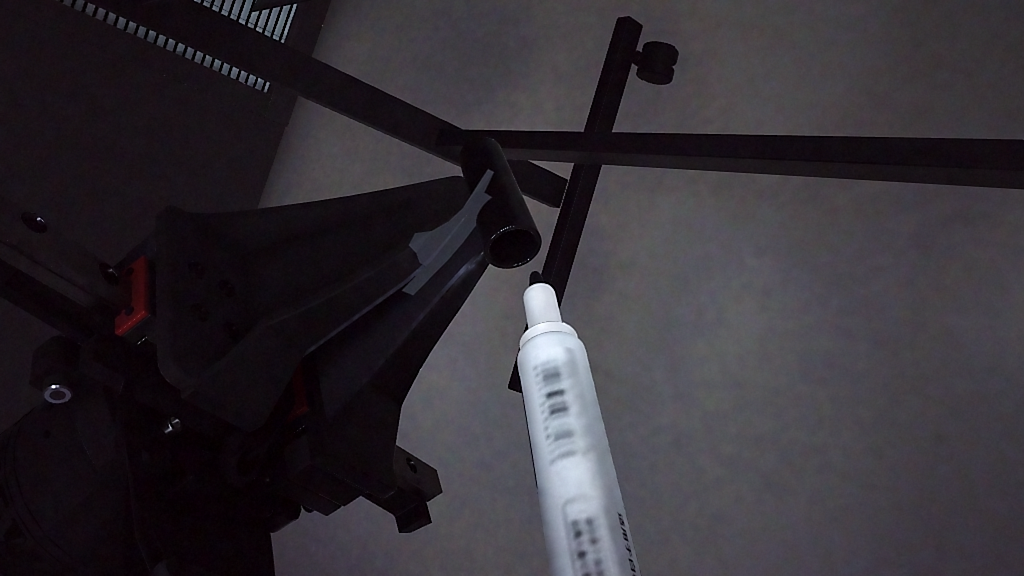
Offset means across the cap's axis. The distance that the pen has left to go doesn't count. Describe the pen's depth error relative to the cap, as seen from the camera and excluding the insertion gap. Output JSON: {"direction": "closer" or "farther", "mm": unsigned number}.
{"direction": "farther", "mm": 2.8}

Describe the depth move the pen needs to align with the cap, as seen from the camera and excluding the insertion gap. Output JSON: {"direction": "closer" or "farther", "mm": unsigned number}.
{"direction": "closer", "mm": 2.8}

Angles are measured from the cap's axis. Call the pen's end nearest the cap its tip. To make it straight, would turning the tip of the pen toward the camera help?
Yes

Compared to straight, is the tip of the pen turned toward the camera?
No

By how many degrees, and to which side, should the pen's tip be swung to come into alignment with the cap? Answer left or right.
6 degrees, left

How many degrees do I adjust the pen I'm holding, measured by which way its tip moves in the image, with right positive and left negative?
-6°

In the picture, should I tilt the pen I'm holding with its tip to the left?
Yes

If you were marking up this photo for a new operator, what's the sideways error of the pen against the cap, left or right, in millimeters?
Right, 2.7 mm
